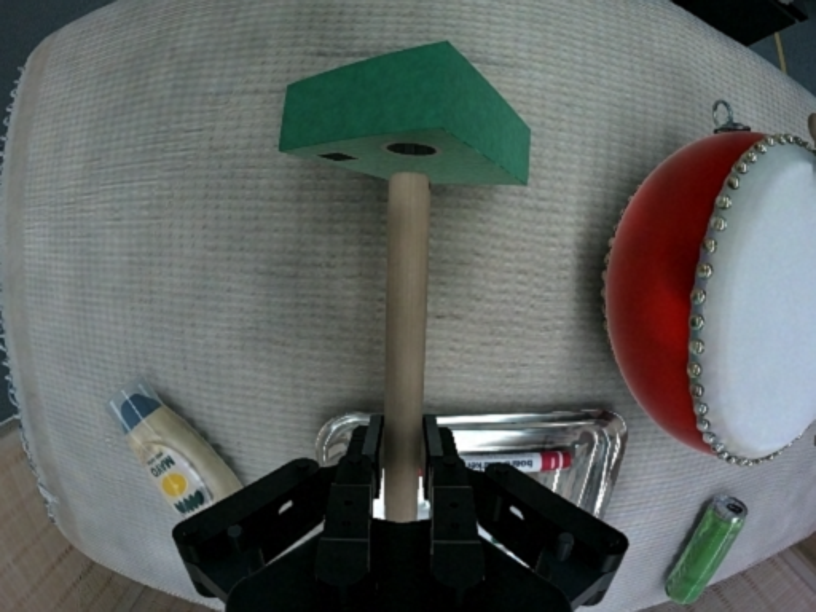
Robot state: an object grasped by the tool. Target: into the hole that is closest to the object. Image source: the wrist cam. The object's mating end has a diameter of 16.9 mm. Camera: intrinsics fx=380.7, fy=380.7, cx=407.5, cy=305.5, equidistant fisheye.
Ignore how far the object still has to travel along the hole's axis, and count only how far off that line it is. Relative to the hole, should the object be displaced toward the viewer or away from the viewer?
Away from the viewer

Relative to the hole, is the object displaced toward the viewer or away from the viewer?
Toward the viewer

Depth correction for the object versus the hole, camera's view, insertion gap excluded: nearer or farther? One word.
farther

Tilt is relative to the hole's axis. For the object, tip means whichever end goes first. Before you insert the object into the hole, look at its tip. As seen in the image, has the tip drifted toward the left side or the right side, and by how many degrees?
The left side, 3.2 degrees

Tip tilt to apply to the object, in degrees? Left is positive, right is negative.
-3.2°
